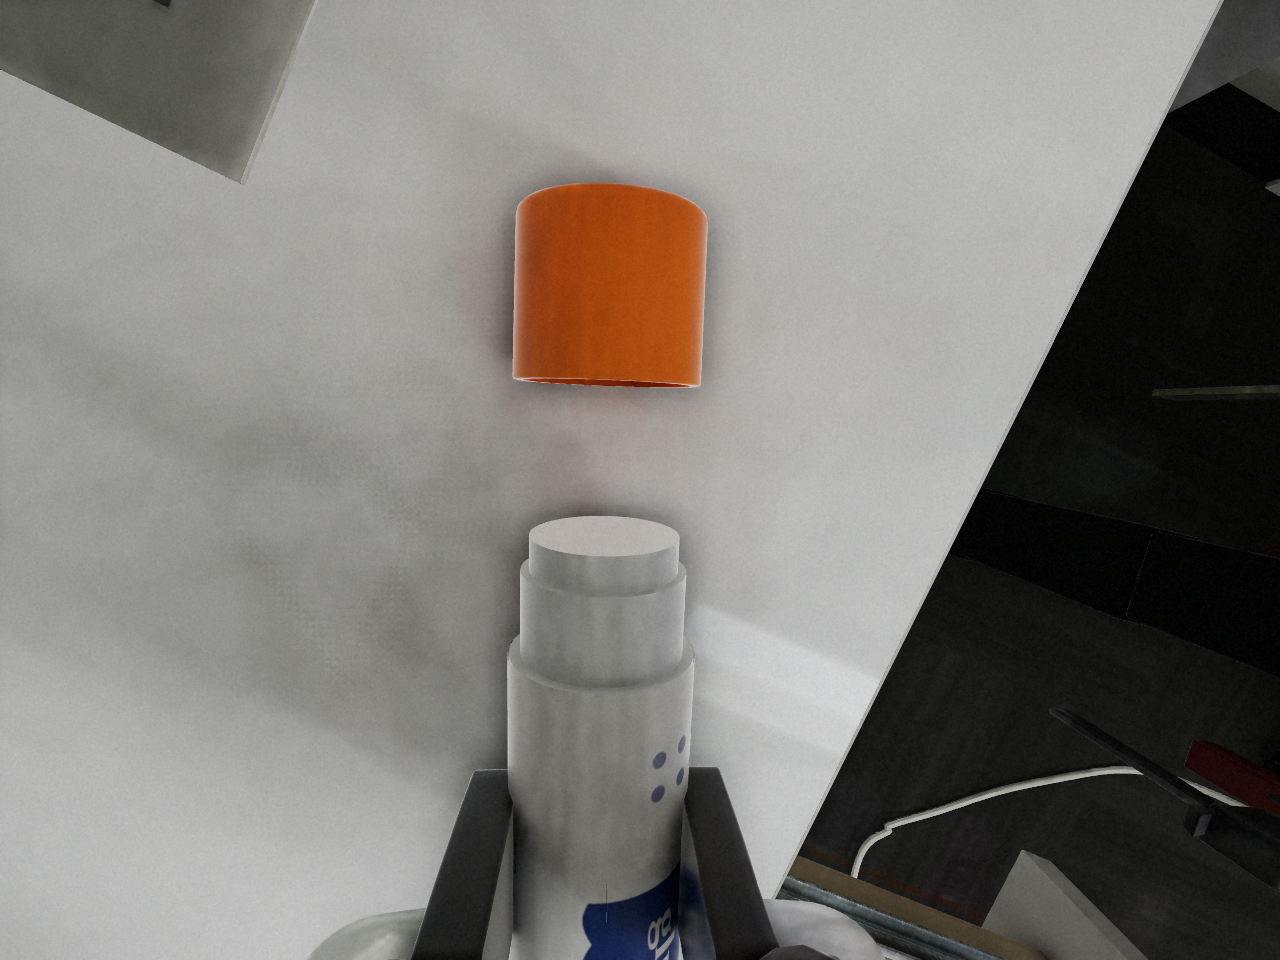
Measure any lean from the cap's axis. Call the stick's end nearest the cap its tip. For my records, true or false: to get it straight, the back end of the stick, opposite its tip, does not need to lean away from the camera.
True

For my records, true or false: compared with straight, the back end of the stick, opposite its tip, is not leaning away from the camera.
False
